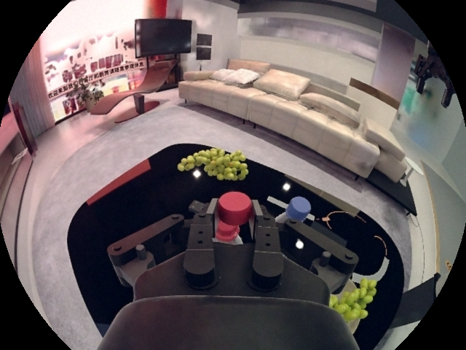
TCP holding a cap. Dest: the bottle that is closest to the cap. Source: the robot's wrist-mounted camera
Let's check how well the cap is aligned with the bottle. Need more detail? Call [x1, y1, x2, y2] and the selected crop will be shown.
[190, 160, 290, 260]
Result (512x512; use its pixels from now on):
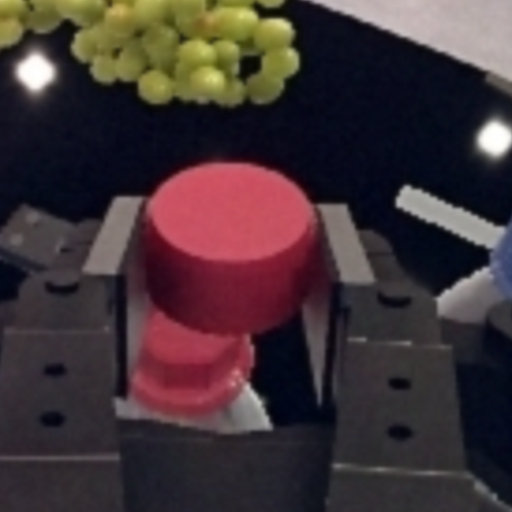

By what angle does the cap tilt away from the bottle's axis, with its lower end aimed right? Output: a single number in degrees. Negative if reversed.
4

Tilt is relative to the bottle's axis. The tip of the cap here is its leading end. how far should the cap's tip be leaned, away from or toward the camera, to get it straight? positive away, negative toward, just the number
+11°

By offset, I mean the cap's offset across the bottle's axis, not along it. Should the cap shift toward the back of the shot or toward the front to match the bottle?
Toward the back

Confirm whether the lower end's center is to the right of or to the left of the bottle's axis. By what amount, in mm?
right, 7 mm

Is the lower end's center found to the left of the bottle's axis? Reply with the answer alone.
no
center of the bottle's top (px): (186, 316)
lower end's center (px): (227, 276)
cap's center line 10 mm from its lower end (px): (229, 235)
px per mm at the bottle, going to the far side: 3.9
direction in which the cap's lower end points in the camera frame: [-0.02, 0.87, 0.50]
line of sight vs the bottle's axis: 32 deg
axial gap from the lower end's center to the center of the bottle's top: 26 mm
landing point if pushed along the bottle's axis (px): (217, 348)
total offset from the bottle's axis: 10 mm
